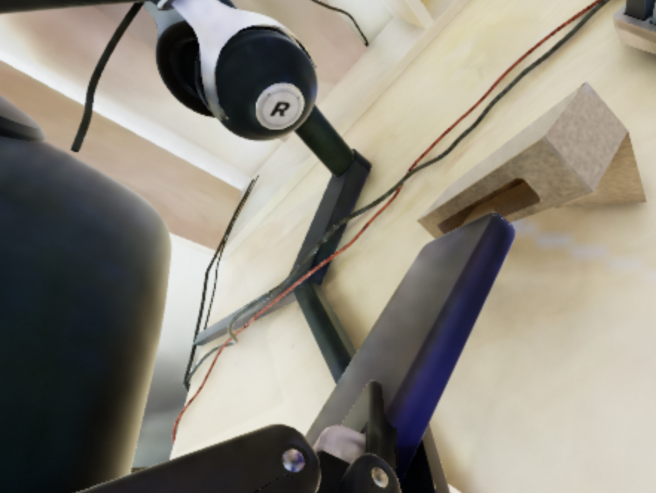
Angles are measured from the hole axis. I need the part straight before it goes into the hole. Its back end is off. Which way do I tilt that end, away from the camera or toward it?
Toward the camera.
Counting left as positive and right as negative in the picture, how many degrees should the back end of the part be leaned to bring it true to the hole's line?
8°
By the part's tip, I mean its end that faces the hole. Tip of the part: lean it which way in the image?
Right
